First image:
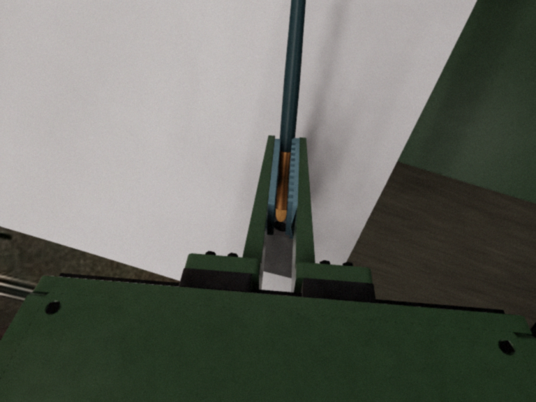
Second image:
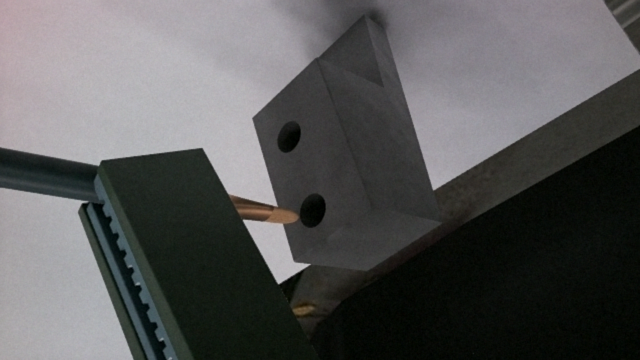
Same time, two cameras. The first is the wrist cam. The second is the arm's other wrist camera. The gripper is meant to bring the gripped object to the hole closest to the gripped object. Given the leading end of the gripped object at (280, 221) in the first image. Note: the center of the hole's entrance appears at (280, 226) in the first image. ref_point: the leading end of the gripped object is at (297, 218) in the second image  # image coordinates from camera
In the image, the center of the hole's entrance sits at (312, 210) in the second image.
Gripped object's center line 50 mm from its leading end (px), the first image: (287, 137)
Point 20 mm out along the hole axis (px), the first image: (290, 199)
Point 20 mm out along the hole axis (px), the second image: (253, 198)
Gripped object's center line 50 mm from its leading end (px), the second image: (94, 183)
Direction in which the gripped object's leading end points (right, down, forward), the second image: [0.85, 0.18, 0.50]
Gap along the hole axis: 5 mm
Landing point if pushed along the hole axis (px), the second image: (311, 221)
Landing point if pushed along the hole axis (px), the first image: (278, 228)
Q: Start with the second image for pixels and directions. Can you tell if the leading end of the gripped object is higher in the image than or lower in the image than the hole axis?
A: Lower
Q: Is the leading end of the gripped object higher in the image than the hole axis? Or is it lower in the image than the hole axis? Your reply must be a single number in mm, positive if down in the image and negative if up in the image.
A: 3
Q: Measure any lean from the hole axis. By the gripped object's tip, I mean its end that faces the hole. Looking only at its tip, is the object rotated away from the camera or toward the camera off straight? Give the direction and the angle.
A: Toward the camera, 15°
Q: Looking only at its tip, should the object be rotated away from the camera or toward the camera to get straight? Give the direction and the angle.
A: Away from the camera, 15°
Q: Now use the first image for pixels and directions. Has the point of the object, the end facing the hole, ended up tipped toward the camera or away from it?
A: Toward the camera
